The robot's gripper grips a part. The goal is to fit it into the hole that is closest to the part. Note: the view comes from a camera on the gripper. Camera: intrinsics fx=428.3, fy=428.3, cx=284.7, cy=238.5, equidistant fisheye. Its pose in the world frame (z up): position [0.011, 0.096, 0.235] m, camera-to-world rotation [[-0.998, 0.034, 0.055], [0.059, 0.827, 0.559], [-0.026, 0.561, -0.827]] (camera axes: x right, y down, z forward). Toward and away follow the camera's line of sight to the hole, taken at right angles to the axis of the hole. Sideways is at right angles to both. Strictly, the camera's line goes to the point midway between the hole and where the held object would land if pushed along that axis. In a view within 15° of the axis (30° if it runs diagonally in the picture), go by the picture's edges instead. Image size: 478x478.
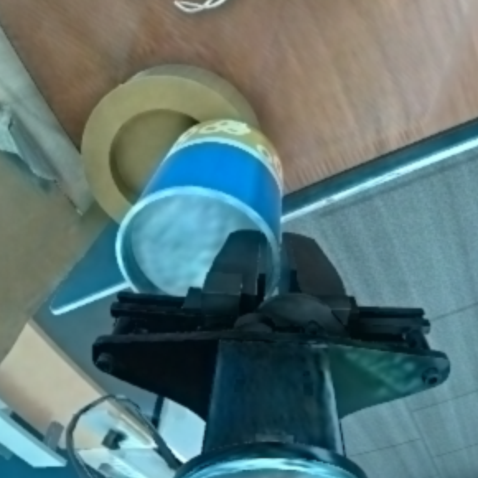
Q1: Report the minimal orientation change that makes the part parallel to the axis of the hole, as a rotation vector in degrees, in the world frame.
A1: [0, 0, 0]

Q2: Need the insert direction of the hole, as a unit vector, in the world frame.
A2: [0.00, 0.00, -1.00]

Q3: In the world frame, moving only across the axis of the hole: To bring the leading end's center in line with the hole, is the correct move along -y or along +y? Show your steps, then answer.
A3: Move right ≈ -30.4 mm, along [-0.84, 0.54, 0.00]
Move farther from the camera ≈ 13.4 mm, along [0.54, 0.84, 0.00]
y: -30.4 × 0.54 + 13.4 × 0.84 = -5.2 mm
Answer: -y

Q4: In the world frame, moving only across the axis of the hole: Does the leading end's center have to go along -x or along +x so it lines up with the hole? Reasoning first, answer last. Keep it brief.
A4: Move right ≈ -30.4 mm, along [-0.84, 0.54, 0.00]
Move farther from the camera ≈ 13.4 mm, along [0.54, 0.84, 0.00]
x: -30.4 × -0.84 + 13.4 × 0.54 = 32.8 mm
Answer: +x

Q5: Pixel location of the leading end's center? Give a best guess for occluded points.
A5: (224, 174)

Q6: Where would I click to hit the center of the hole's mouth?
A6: (165, 167)

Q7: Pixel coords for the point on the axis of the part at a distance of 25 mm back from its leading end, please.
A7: (217, 197)

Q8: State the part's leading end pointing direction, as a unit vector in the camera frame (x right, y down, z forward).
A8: [0.02, -0.56, 0.83]

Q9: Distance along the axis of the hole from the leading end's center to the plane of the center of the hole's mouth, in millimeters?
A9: 2.7 mm

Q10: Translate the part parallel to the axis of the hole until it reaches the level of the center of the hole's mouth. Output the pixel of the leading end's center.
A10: (225, 172)

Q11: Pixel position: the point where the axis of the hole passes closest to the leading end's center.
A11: (164, 169)

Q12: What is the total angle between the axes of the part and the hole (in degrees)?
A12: 0
